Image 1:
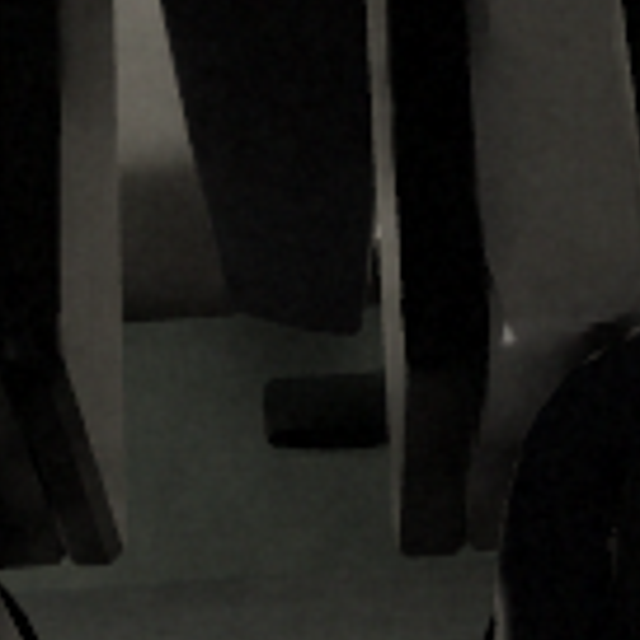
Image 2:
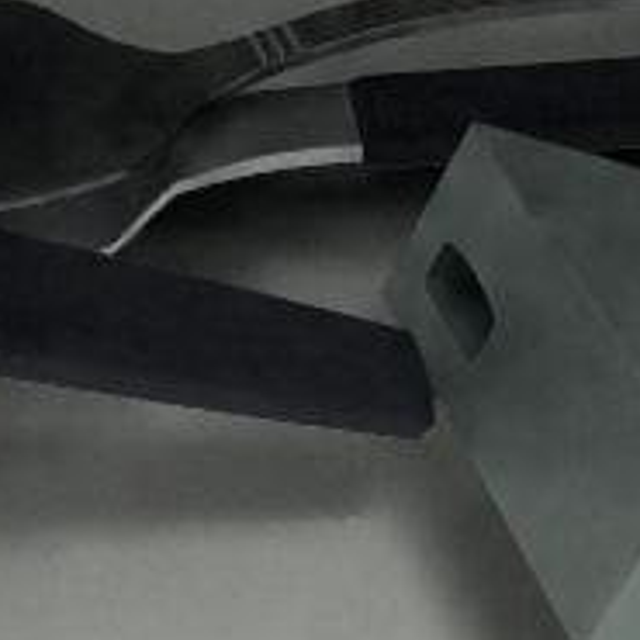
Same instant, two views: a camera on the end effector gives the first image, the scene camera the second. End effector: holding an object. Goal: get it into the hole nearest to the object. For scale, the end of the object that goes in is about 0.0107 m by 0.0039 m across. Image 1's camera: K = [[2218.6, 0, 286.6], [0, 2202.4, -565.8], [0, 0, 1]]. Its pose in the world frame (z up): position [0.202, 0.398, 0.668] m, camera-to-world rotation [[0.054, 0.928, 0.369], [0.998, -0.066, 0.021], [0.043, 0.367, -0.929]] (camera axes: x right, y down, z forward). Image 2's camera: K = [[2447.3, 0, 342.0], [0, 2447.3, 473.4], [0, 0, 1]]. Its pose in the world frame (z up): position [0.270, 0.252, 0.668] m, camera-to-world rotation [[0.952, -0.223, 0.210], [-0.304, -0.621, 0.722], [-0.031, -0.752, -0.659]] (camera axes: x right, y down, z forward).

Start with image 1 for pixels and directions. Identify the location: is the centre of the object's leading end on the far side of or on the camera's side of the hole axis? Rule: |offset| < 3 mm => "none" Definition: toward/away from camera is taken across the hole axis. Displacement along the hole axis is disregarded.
far side
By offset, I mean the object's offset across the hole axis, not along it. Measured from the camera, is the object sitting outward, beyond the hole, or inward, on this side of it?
Outward
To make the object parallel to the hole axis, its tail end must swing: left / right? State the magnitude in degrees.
0°
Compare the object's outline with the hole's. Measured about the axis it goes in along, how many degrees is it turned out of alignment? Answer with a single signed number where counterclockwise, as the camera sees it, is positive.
-16 degrees
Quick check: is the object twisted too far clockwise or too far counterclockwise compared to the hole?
clockwise
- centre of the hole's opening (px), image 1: (348,411)
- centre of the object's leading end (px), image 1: (298,309)
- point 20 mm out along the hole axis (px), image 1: (346,316)
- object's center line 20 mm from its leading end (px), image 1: (290,205)
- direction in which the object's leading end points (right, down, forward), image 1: [0.03, 0.64, 0.76]
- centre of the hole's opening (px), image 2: (460,298)
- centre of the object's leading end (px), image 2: (425,386)
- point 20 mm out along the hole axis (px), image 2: (244,247)
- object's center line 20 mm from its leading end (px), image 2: (208,341)
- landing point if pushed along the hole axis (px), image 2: (434,388)
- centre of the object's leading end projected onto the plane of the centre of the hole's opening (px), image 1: (298,313)
